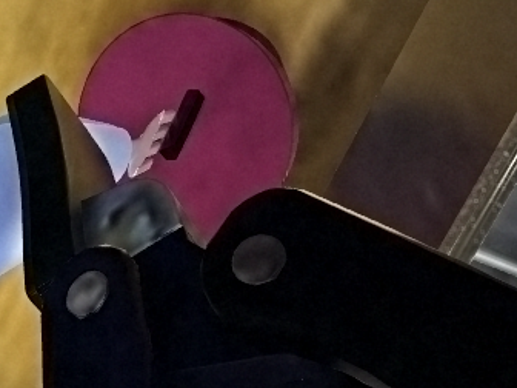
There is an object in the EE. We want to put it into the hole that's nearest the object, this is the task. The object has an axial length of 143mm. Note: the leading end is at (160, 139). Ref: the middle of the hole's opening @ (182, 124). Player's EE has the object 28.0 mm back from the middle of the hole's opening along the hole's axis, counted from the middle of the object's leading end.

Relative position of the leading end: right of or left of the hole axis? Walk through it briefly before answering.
Leading end at (160, 139), hole at (182, 124)
Gap along the axis ≈ 28.0 mm
Pushed straight in, it lands at (177, 134)
Its miss has a component of 4.7 px left
Scale that way ≈ 3.15 px/mm
Offset = 4.7 / 3.15 = 1.5 mm
So: left
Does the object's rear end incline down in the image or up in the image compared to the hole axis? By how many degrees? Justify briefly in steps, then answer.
Leading end at (160, 139)
50 mm back along its center line: (118, 155)
If it were straight, that would be at (119, 151)
The difference has a component of 4.0 px down in the image
At about 4.63 px/mm, that's 4.0 / 4.63 = 0.9 mm
Its rear end leans asin(0.9 / 50) = 1° that way, so its leading end points up in the image
So: down, 1 degree
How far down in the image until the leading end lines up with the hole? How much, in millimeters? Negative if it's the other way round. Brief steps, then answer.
Leading end at (160, 139), hole at (182, 124)
Gap along the axis ≈ 28.0 mm
Pushed straight in, it lands at (177, 134)
Its miss has a component of 9.7 px down in the image
Scale that way ≈ 3.38 px/mm
Offset = 9.7 / 3.38 = 2.9 mm
So: -2.9
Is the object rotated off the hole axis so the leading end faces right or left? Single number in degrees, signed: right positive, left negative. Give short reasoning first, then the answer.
Leading end at (160, 139)
50 mm back along its center line: (118, 155)
If it were straight, that would be at (119, 151)
The difference has a component of 1.2 px left
At about 4.21 px/mm, that's 1.2 / 4.21 = 0.3 mm
Its rear end leans asin(0.3 / 50) = 0° that way
So: 0
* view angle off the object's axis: 12 degrees
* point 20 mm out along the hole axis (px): (170, 127)
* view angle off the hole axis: 10 degrees
